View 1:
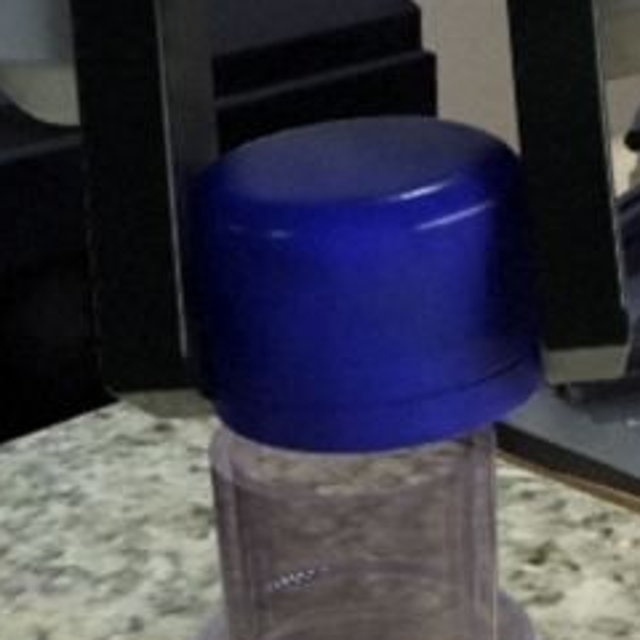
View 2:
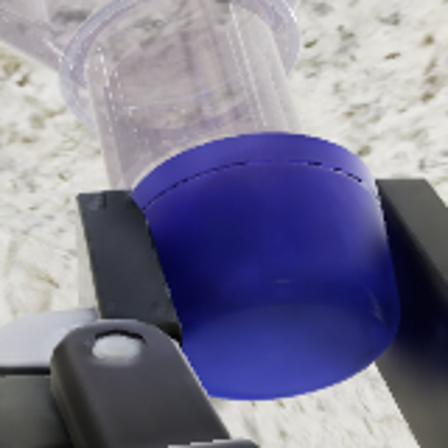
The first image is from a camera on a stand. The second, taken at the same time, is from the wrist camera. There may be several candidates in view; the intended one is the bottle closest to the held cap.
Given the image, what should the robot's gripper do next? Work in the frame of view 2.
Swing the held cap's rear end 5 degrees to the right, pivoting on its leading end. Shift the held cap 3.3 mm to the left and 1.6 mm further from the camera. Then push it straight on.
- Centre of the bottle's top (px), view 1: (352, 440)
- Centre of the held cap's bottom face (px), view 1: (382, 380)
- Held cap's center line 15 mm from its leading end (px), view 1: (358, 215)
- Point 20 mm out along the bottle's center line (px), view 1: (339, 220)
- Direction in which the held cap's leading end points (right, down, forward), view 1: [0.08, 0.85, 0.52]
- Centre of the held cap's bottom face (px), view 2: (247, 206)
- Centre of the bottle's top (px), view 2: (214, 189)
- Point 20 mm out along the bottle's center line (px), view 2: (253, 328)
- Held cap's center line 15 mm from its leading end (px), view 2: (267, 315)
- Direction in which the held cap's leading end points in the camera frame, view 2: [-0.02, -0.80, 0.60]
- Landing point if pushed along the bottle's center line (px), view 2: (238, 175)
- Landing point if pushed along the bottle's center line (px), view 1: (385, 429)
